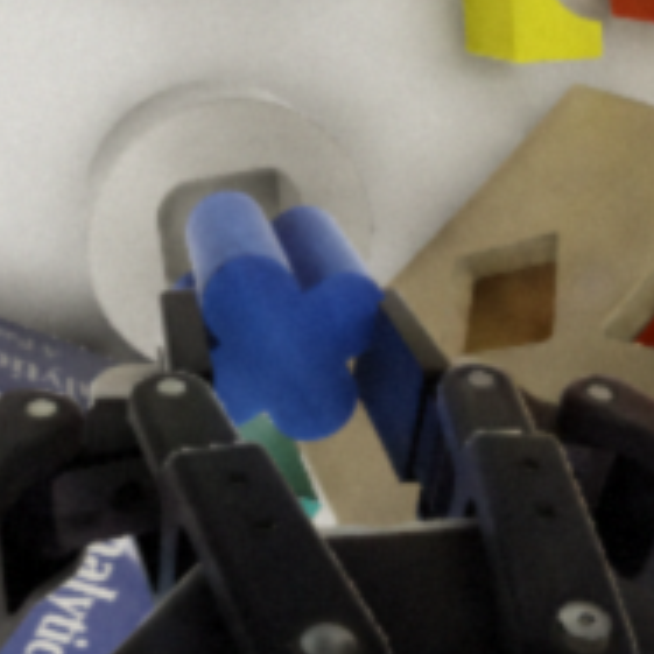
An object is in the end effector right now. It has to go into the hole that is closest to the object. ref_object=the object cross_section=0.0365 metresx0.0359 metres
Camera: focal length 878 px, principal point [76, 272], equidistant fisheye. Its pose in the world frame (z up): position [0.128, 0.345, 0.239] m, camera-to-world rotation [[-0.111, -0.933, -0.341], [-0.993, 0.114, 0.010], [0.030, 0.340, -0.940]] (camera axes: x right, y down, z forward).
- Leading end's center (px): [254, 273]
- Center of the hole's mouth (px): [234, 245]
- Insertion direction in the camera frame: [-0.03, -0.34, 0.94]
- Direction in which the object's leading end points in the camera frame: [0.04, -0.37, 0.93]
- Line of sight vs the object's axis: 24 deg
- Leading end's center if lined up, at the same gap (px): [252, 274]
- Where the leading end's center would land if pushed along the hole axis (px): [235, 244]
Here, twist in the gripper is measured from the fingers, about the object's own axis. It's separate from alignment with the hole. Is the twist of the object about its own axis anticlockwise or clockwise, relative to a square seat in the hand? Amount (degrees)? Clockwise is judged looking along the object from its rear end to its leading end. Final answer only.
Clockwise, 11 deg
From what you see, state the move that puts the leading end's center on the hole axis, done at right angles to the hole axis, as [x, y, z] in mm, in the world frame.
[-0.3, 0.5, 0.0]
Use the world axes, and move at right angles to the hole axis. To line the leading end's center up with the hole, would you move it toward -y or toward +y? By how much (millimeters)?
+y, 0.5 mm
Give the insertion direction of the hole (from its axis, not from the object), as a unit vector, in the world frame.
[0.00, 0.00, -1.00]
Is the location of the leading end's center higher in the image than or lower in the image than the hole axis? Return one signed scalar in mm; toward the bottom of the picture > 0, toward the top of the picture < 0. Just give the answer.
-0.3
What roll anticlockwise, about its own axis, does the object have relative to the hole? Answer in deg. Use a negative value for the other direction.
-20
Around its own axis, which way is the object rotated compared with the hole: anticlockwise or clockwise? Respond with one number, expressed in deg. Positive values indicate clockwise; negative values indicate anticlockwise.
20
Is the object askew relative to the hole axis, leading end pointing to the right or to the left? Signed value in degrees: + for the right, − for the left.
4
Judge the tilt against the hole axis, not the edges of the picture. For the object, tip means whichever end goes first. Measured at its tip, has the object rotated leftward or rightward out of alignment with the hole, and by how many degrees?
Rightward, 4°
